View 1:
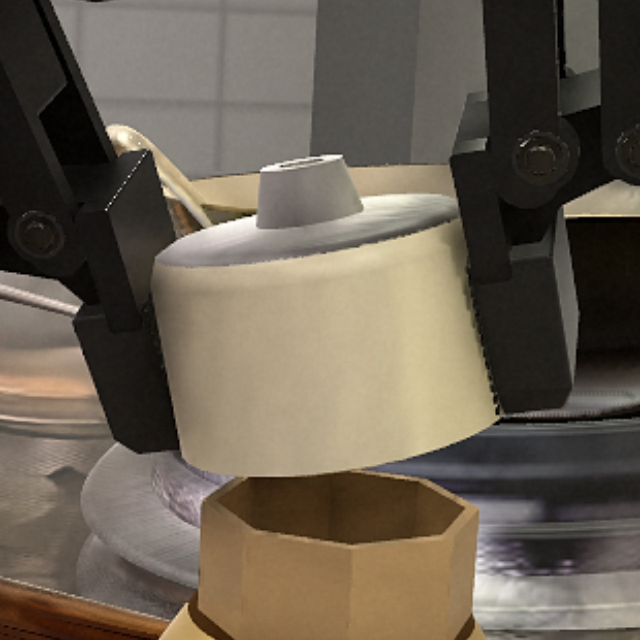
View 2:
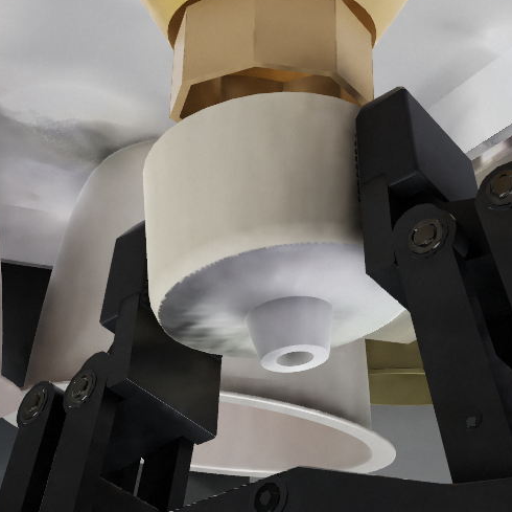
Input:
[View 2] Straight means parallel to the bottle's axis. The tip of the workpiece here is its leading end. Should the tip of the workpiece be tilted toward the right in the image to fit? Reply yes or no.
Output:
yes

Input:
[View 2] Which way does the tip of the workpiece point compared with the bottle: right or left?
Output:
Left

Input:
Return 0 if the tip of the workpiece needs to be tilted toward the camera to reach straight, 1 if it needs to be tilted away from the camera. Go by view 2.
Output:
0
